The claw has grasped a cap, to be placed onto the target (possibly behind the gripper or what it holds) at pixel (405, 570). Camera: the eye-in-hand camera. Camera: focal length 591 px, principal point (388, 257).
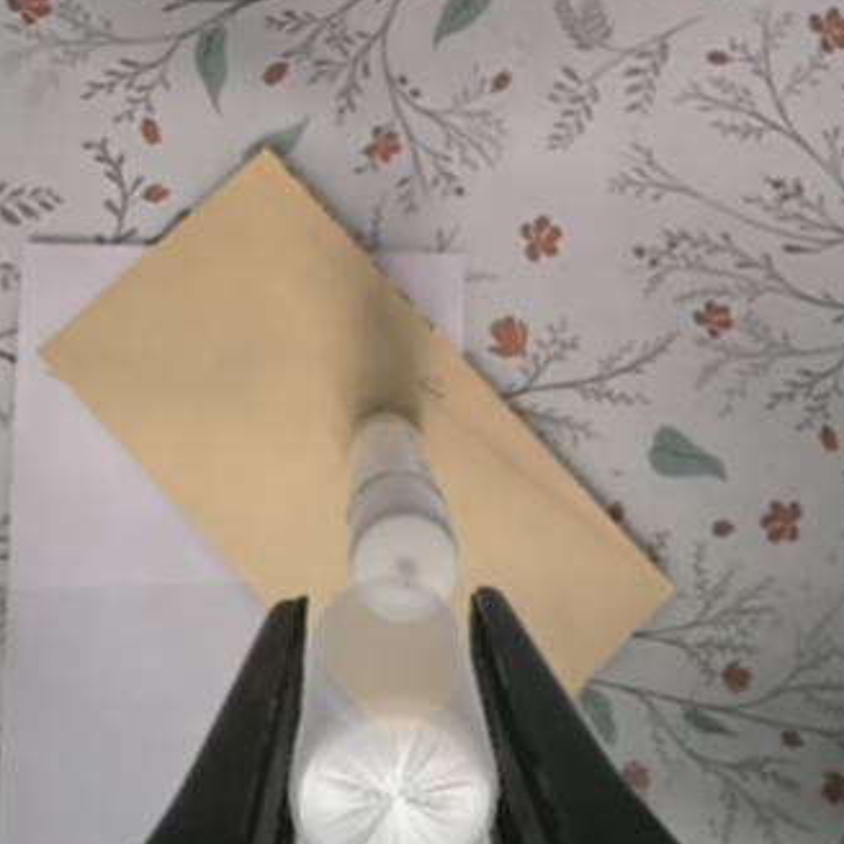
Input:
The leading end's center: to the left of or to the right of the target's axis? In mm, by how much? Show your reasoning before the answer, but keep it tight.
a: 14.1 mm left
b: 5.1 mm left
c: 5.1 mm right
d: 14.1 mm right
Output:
Leading end at (386, 653), target at (405, 570)
Gap along the axis ≈ 23.8 mm
Pushed straight on, it lands at (381, 580)
Its miss has a component of 25.1 px left
Scale that way ≈ 4.97 px/mm
Offset = 25.1 / 4.97 = 5.1 mm
Answer: b

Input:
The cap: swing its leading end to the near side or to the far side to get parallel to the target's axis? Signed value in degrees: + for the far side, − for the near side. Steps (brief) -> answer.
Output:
Leading end at (386, 653)
20 mm back along its center line: (392, 760)
If it were straight, that would be at (393, 751)
The difference has a component of 9.1 px to the far side
At about 8.13 px/mm, that's 9.1 / 8.13 = 1.1 mm
Its back end leans asin(1.1 / 20) = 3° that way, so its leading end points to the near side
Answer: 3

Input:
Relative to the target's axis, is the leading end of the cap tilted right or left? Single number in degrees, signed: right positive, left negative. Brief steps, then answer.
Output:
Leading end at (386, 653)
20 mm back along its center line: (392, 760)
If it were straight, that would be at (393, 751)
The difference has a component of 2.0 px left
At about 7.88 px/mm, that's 2.0 / 7.88 = 0.3 mm
Its back end leans asin(0.3 / 20) = 1° that way, so its leading end points right
Answer: 1

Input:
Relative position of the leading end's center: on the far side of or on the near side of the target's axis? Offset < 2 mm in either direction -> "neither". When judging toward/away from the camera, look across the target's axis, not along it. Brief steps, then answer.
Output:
Leading end at (386, 653), target at (405, 570)
Gap along the axis ≈ 23.8 mm
Pushed straight on, it lands at (381, 580)
Its miss has a component of 6.4 px to the far side
Scale that way ≈ 5.07 px/mm
Offset = 6.4 / 5.07 = 1.3 mm
Answer: neither
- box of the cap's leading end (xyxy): [305, 573, 466, 734]
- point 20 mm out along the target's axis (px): (414, 627)
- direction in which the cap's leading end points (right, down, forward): [-0.04, -0.01, 1.00]
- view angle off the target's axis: 25°
